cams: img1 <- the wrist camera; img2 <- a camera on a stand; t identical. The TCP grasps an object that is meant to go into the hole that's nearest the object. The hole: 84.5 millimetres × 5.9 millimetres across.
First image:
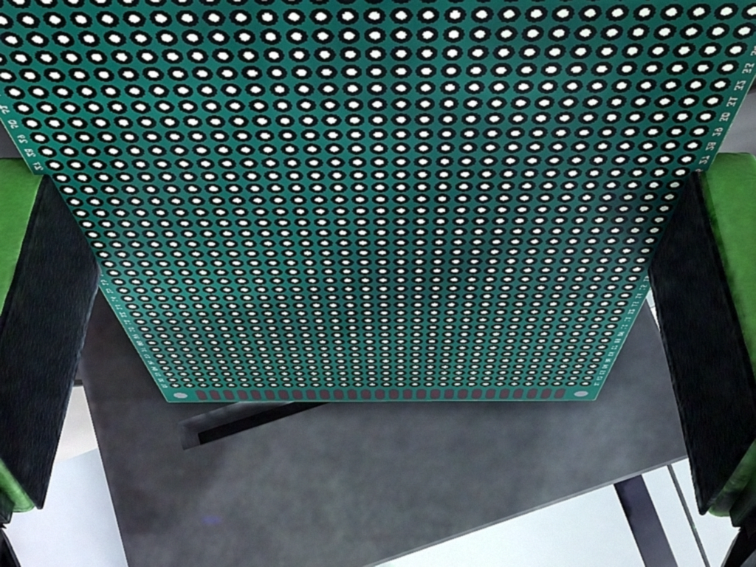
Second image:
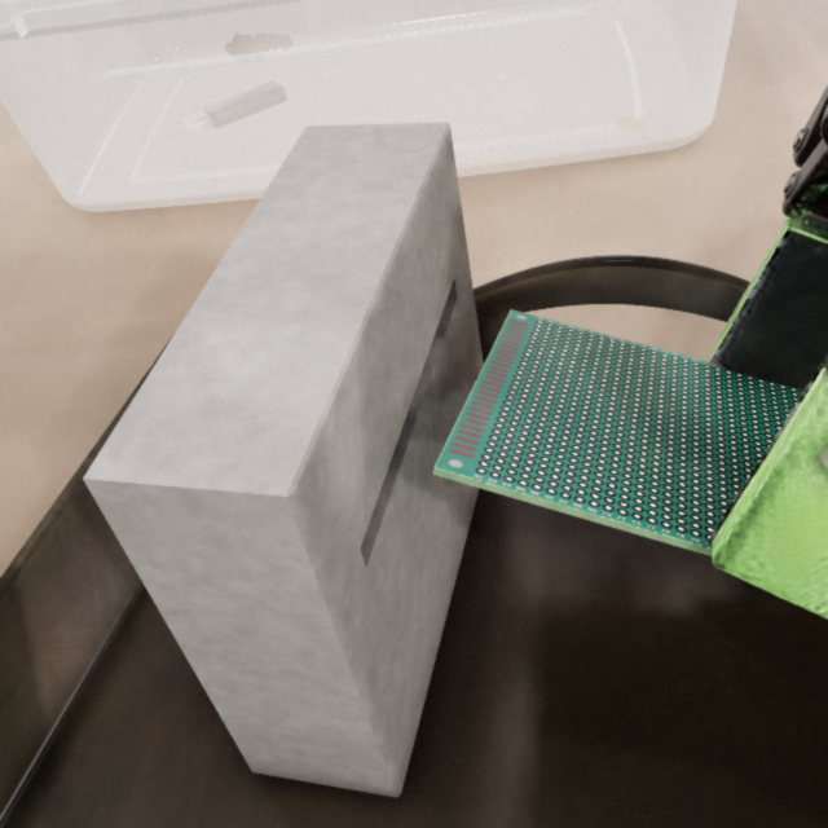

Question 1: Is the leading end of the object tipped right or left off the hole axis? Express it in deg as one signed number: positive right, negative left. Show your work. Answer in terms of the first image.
Leading end at (380, 397)
50 mm back along its center line: (373, 261)
If it were straight, that would be at (380, 348)
The difference has a component of 7.2 px left
At about 7.28 px/mm, that's 7.2 / 7.28 = 1.0 mm
Its back end leans asin(1.0 / 50) = 1° that way, so its leading end points right
Answer: 1

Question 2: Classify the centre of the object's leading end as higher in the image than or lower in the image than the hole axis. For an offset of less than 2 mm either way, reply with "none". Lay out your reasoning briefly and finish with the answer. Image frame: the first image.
Leading end at (380, 397), hole at (378, 371)
Gap along the axis ≈ 14.3 mm
Pushed straight in, it lands at (380, 406)
Its miss has a component of 35.5 px down in the image
Scale that way ≈ 4.89 px/mm
Offset = 35.5 / 4.89 = 7.3 mm
Answer: lower

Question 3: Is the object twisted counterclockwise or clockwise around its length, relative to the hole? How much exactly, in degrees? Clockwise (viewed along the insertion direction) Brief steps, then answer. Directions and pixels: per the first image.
Across its leading end, its midline runs from (168, 398) to (594, 396)
Matched to the hole, that would run from (171, 462) to (576, 336)
So it's rolled about 18° clockwise
Answer: clockwise, 18 degrees

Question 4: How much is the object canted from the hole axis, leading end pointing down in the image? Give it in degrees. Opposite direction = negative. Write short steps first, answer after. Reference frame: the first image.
Leading end at (380, 397)
50 mm back along its center line: (373, 261)
If it were straight, that would be at (380, 348)
The difference has a component of 89.0 px up in the image
At about 7.09 px/mm, that's 89.0 / 7.09 = 12.6 mm
Its back end leans asin(12.6 / 50) = 15° that way, so its leading end points down in the image
Answer: 15

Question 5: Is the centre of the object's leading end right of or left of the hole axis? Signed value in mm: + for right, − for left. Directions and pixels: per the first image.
0.3

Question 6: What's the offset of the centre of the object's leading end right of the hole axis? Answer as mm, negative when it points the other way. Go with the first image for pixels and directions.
0.3
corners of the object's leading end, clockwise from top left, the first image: (168, 394), (593, 392), (594, 400), (167, 402)
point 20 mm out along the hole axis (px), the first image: (378, 353)
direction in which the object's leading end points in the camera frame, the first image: [0.02, 0.49, 0.87]
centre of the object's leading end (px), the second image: (478, 378)
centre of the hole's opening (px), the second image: (415, 404)
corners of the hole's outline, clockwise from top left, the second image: (454, 278), (457, 297), (366, 568), (360, 549)
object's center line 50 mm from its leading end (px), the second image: (714, 443)
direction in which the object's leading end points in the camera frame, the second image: [-0.95, -0.27, 0.14]
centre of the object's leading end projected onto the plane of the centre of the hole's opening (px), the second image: (413, 374)

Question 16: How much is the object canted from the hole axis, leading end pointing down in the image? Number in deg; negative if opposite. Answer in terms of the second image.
-13

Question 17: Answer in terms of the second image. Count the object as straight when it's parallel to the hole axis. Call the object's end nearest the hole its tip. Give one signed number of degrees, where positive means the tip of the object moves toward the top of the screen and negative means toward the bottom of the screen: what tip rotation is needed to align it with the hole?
-13

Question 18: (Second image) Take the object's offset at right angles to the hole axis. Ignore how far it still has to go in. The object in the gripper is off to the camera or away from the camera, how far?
To the camera, 3.4 mm.
